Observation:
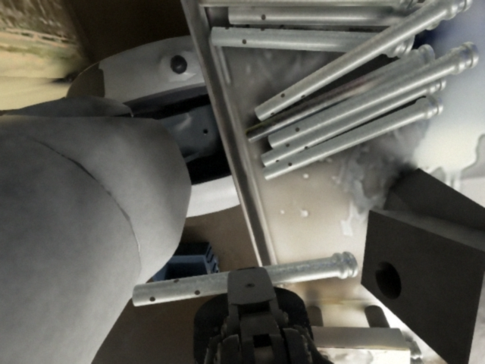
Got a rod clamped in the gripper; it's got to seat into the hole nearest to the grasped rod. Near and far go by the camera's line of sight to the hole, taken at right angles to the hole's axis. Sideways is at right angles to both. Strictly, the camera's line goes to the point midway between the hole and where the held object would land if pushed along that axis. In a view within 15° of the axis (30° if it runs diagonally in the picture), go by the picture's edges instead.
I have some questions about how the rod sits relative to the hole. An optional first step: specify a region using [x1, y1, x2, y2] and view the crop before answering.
[240, 170, 430, 360]
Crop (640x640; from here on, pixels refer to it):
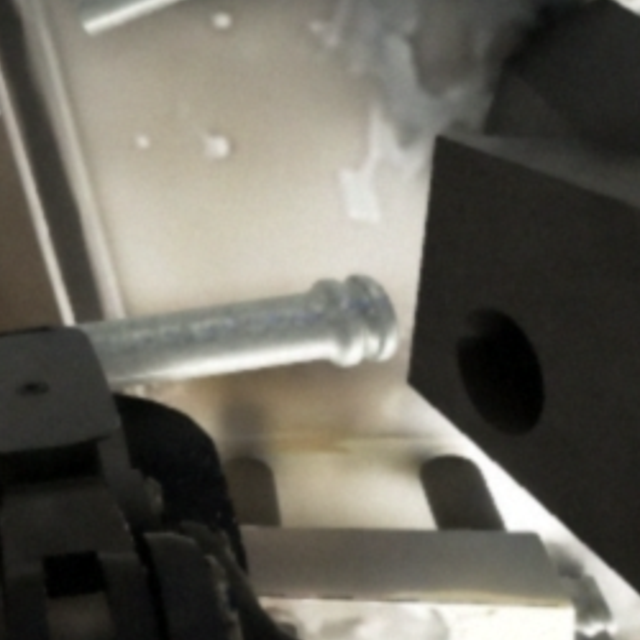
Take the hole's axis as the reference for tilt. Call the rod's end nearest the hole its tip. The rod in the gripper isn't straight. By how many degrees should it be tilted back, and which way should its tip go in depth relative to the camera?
4.9°, tip away from the camera
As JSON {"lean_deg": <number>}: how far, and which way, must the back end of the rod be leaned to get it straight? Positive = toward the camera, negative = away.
{"lean_deg": 4.9}
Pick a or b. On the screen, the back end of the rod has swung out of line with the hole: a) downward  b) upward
a
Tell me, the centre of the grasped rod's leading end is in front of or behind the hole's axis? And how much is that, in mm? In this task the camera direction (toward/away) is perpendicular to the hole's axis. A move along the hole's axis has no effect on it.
6.6 mm behind
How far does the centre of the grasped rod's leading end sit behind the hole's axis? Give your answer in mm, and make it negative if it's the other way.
6.6
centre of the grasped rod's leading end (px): (377, 315)
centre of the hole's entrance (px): (497, 369)
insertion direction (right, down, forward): [0.99, 0.04, 0.10]
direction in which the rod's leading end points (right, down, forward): [0.99, -0.12, 0.07]
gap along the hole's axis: 16.0 mm
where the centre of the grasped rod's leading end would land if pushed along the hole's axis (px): (461, 316)
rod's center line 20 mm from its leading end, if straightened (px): (270, 314)
